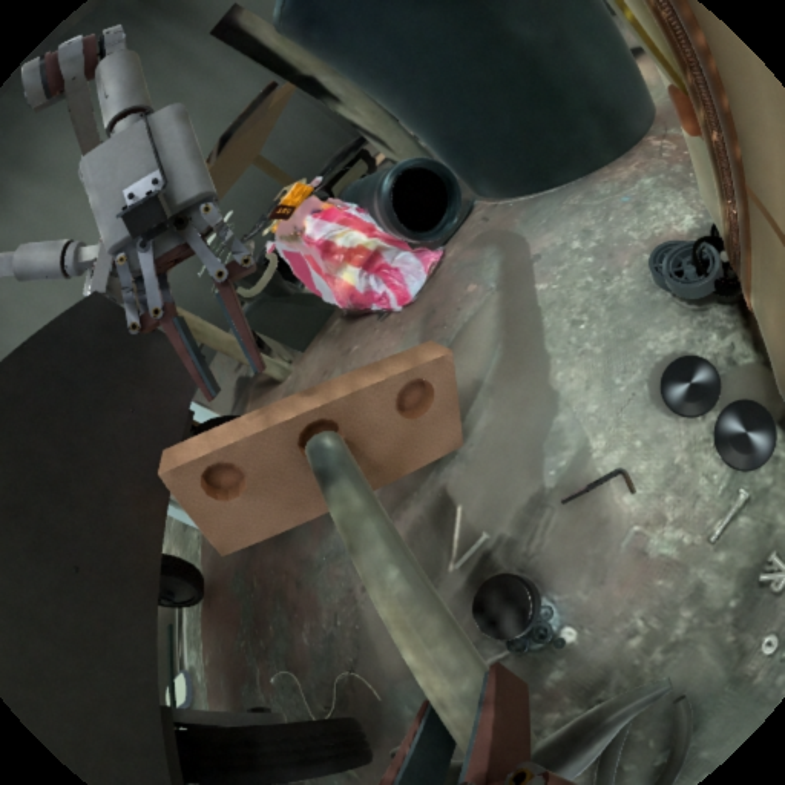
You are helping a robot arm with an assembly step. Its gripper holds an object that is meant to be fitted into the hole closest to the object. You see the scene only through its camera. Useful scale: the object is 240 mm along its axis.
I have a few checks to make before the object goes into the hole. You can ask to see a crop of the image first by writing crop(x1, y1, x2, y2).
crop(220, 400, 420, 600)
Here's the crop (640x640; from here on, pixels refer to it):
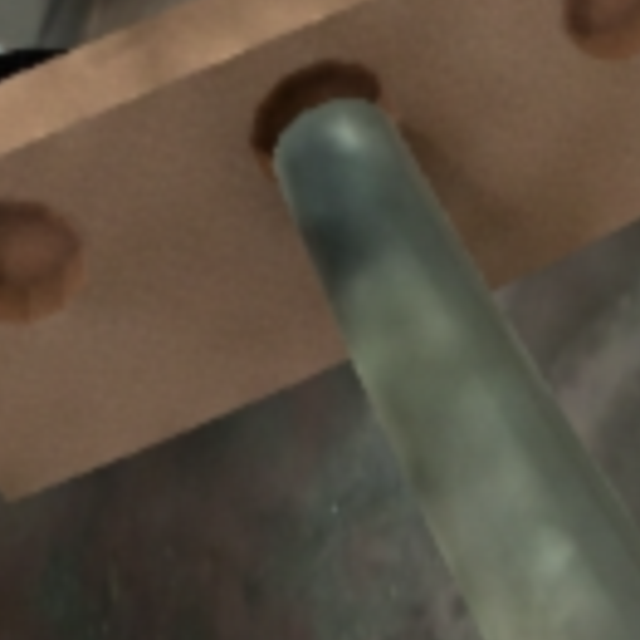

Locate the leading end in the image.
(333, 145)

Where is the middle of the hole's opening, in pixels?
(325, 129)

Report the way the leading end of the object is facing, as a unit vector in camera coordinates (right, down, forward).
[-0.43, -0.55, 0.72]

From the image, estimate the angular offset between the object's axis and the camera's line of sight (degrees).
46°

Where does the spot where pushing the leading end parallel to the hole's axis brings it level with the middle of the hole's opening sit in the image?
(325, 130)

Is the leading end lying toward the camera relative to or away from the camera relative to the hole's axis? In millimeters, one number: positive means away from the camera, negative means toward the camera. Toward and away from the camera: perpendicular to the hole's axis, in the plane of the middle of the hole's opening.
0.2

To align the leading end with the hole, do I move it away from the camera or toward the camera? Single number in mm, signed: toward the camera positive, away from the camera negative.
0.2

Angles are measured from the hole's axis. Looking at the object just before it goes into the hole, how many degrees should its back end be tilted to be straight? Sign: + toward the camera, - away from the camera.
+11°
